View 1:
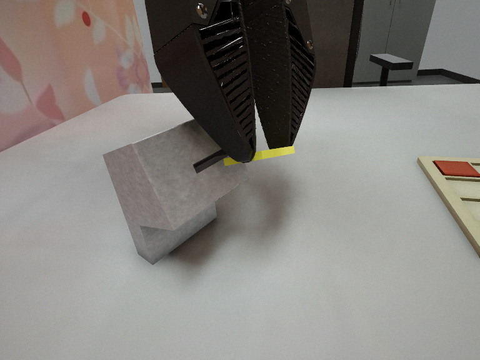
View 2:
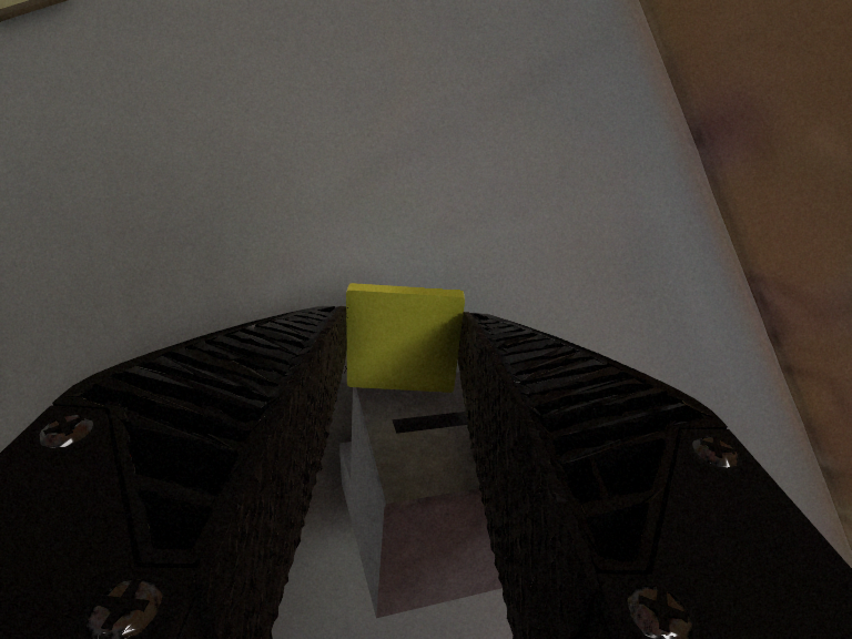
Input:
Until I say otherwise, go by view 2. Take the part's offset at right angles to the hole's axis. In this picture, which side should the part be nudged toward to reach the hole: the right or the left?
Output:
It should be nudged toward the right.

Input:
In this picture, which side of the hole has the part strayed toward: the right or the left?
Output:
It has strayed toward the left.

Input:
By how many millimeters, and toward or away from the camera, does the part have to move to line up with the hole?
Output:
2 mm toward the camera.

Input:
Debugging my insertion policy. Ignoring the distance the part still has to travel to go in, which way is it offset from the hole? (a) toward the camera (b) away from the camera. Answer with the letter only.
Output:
b

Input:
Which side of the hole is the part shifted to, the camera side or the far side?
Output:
The far side, 2 mm.

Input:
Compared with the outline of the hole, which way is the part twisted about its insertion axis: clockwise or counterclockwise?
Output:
It's twisted clockwise.
